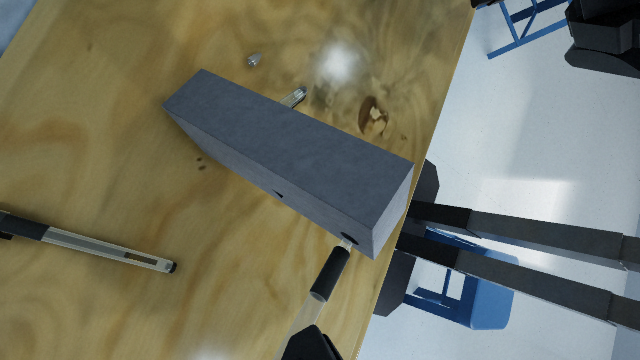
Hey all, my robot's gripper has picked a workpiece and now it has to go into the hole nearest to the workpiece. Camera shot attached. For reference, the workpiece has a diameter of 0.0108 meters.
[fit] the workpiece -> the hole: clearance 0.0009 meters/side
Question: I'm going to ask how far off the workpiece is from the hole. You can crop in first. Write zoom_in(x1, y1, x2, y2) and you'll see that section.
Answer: zoom_in(300, 200, 400, 300)
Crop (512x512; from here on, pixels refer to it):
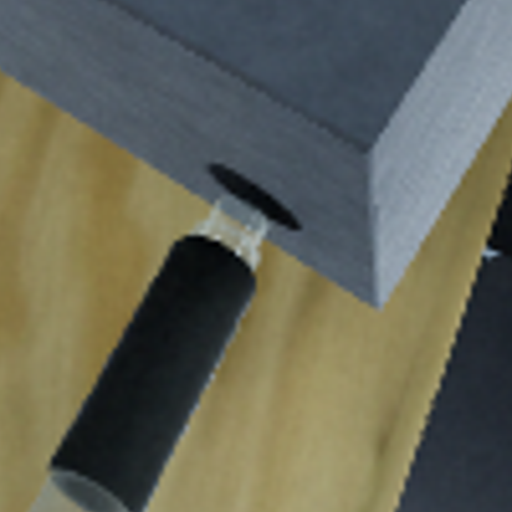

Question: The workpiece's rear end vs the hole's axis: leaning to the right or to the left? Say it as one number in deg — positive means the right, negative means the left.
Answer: 5

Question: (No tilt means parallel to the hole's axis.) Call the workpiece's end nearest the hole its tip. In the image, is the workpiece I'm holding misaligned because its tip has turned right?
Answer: No

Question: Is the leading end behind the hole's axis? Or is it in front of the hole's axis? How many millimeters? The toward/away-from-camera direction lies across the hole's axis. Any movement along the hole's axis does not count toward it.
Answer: Can't tell exactly from this view: probably between 1 mm behind and 14 mm behind. A closer look or another angle would help.

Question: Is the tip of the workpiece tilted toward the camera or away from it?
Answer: away

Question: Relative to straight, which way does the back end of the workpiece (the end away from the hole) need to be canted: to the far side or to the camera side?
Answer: Far side

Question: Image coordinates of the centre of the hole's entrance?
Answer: (253, 196)

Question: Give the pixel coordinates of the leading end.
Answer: (242, 214)

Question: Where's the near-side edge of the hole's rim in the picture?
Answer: (259, 186)

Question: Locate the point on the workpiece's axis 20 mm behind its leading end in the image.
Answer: (165, 357)

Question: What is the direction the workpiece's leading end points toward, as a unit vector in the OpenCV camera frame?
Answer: [0.48, -0.66, 0.59]

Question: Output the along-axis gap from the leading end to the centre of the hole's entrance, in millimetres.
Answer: 1 mm

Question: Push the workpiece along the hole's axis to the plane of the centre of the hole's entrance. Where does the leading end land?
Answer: (248, 205)

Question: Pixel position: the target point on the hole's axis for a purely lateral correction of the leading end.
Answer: (246, 206)

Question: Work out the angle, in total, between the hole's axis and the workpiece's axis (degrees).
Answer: 18°
